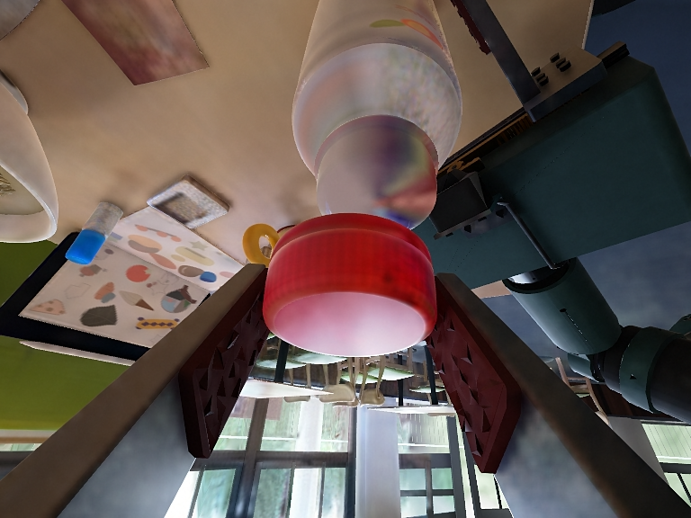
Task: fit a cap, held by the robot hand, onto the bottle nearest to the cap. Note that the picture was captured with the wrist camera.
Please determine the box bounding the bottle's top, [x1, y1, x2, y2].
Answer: [316, 152, 436, 239]
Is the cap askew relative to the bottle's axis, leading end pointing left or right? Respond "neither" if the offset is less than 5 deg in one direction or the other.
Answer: neither
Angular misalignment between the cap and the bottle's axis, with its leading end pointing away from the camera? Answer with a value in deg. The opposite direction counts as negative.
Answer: 6.0
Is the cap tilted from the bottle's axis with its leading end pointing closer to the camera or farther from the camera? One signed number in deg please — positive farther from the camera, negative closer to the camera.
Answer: 6.0
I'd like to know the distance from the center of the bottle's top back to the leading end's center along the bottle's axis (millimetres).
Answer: 22.2 mm
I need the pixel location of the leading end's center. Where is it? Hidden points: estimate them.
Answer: (350, 269)
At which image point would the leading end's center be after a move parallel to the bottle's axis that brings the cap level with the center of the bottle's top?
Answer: (353, 207)
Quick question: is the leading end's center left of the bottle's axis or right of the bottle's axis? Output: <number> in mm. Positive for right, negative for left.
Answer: -6.7
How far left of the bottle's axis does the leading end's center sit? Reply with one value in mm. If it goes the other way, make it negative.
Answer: 6.7
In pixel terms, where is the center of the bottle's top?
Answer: (375, 203)
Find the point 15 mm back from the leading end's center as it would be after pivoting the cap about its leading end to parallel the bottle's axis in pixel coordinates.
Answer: (348, 324)
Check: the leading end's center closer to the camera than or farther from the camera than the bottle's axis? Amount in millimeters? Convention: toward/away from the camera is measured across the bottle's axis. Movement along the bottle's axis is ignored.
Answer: Farther, 1.6 mm
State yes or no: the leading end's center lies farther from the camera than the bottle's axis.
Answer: Yes
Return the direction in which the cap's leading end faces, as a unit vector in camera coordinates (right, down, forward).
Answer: [0.04, -0.79, 0.62]
